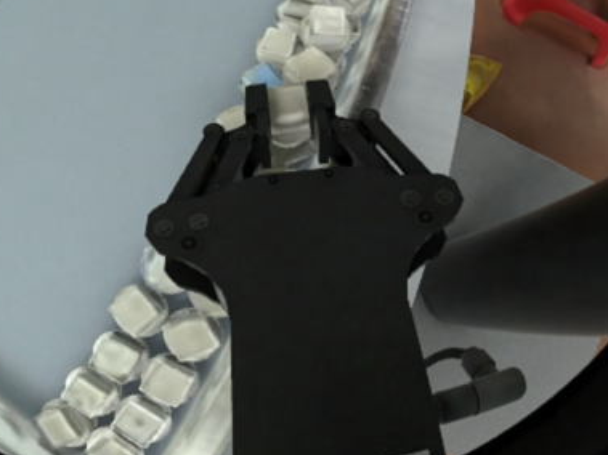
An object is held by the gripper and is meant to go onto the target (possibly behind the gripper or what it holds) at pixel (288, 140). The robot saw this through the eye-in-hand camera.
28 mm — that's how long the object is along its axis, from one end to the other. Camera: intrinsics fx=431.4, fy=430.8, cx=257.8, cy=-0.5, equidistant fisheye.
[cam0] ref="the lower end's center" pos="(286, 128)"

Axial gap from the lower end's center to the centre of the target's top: 10.2 mm
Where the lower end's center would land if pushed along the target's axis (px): (285, 135)
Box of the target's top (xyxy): [260, 115, 317, 167]
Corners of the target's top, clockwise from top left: (260, 128), (300, 115), (317, 152), (276, 167)

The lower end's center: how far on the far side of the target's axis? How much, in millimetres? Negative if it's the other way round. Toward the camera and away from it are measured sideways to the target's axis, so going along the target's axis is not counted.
2.3

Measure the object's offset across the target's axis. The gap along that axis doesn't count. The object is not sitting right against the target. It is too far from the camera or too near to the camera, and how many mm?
Too far from the camera, by 2.3 mm.
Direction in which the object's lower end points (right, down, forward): [0.04, 0.62, 0.78]
